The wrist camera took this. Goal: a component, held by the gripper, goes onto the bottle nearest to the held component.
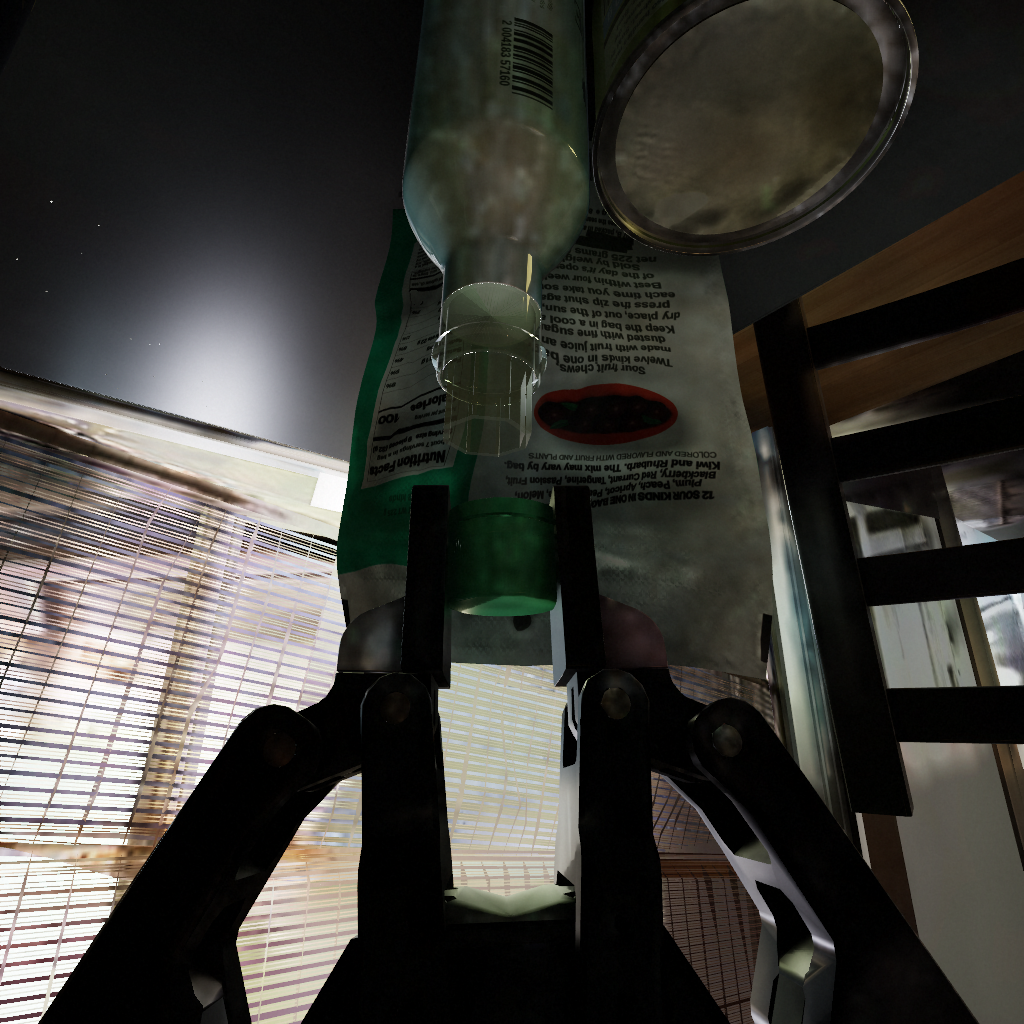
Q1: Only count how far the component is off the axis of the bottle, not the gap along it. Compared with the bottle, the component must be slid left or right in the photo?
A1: Left
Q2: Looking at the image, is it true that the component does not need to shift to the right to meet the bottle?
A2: Yes
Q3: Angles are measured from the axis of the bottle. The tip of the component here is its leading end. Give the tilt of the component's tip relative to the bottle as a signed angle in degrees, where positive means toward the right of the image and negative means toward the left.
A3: -1.6°
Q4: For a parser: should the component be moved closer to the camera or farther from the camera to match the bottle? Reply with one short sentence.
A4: It should be moved closer to the camera.
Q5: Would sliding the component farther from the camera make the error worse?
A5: Yes
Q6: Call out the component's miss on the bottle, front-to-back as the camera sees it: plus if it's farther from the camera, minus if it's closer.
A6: +5.0 mm
